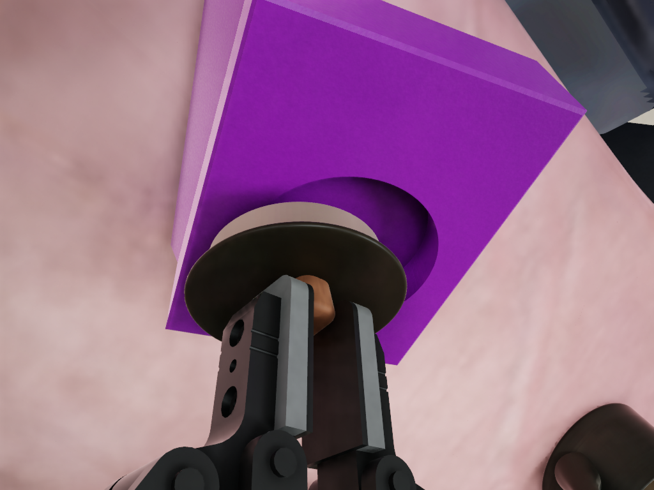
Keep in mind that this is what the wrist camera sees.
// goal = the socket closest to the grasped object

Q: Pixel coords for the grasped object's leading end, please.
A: (295, 262)
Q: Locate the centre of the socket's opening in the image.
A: (339, 260)
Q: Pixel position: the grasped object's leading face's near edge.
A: (285, 200)
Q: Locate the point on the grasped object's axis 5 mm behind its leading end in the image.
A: (296, 276)
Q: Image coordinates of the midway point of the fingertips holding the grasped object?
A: (307, 330)
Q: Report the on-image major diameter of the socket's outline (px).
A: 200 px
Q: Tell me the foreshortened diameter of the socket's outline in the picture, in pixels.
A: 146 px
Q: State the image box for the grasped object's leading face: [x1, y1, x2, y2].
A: [208, 200, 381, 311]
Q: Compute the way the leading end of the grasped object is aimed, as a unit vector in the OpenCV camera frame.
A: [-0.07, -0.75, 0.66]
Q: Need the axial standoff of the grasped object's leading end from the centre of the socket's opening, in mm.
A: 4.9 mm
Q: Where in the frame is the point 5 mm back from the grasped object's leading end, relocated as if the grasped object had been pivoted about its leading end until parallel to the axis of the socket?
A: (296, 275)
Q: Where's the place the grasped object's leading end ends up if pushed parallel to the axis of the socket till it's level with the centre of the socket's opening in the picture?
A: (295, 251)
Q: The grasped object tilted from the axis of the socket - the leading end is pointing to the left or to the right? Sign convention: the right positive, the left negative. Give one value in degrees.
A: 1
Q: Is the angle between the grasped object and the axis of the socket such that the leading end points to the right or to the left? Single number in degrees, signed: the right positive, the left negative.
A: 1
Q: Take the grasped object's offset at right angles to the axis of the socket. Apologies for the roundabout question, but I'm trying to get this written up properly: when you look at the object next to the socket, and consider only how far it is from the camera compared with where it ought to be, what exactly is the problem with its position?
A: It's too close to the camera
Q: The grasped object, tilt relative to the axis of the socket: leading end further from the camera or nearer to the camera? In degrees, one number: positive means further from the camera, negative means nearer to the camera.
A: -7
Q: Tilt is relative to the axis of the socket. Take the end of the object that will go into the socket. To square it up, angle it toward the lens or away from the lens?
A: Away from the lens
